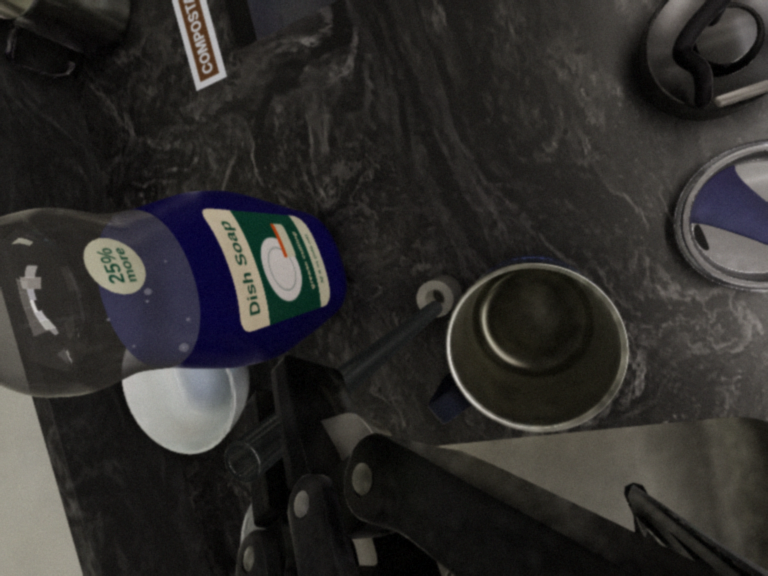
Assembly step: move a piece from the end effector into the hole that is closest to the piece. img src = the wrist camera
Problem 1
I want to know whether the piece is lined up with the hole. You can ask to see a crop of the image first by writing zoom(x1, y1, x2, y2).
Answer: zoom(400, 260, 500, 360)
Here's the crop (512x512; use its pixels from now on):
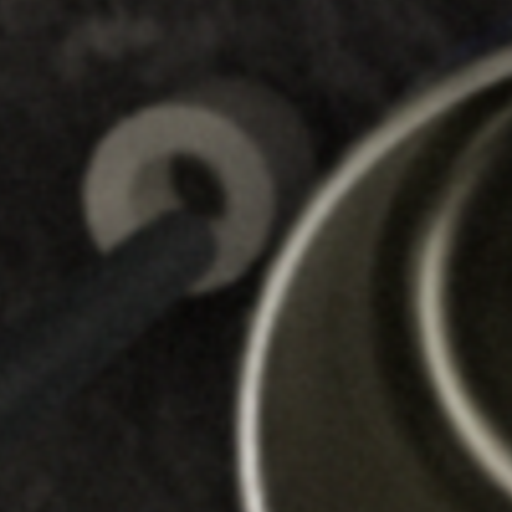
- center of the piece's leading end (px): [180, 245]
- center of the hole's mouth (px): [177, 199]
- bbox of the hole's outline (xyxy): [129, 150, 226, 248]
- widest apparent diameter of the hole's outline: 99 px
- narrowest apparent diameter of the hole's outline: 95 px
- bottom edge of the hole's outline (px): [176, 248]
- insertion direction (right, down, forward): [0.31, -0.12, 0.94]
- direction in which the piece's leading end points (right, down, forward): [0.32, -0.13, 0.94]

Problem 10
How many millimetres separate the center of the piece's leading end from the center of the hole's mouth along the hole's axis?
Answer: Hard to tell when looking along the axis: probably 0 to 23 mm. A side view would settle it.
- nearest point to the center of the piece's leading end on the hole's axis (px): [174, 201]
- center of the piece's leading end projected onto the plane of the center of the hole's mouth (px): [183, 243]

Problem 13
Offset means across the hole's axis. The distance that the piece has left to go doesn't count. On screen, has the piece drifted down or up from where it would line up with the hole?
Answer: Down

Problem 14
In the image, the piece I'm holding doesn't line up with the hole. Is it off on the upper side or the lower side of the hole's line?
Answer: lower
